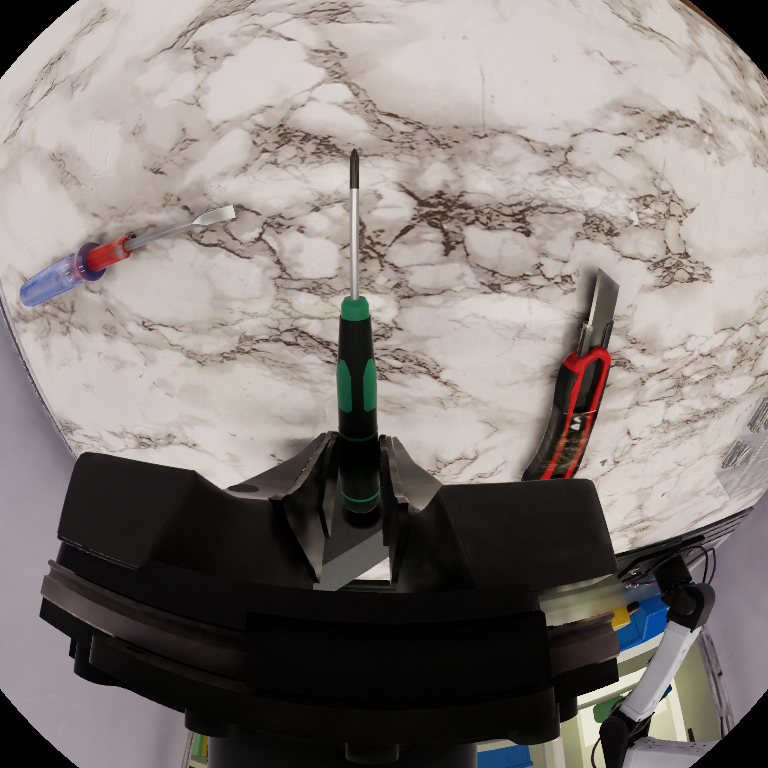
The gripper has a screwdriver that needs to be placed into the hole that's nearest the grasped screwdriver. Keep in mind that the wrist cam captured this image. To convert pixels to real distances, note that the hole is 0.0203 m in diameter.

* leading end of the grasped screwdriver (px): (361, 501)
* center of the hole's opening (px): (362, 511)
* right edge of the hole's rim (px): (381, 510)
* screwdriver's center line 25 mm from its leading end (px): (359, 467)
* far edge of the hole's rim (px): (361, 496)
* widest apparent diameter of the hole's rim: 38 px
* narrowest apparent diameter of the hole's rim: 31 px
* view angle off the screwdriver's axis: 39 degrees
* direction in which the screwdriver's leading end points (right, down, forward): [-0.02, 0.85, 0.52]
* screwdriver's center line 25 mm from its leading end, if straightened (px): (358, 469)
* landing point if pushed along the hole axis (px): (362, 514)
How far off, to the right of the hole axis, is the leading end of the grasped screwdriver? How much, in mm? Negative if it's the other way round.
-0.3
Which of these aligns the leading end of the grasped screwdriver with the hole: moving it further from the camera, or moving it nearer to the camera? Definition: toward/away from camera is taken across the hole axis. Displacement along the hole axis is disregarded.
further
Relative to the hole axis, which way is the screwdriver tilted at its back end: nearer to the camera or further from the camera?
further
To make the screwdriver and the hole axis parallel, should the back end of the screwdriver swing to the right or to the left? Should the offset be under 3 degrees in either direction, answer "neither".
neither
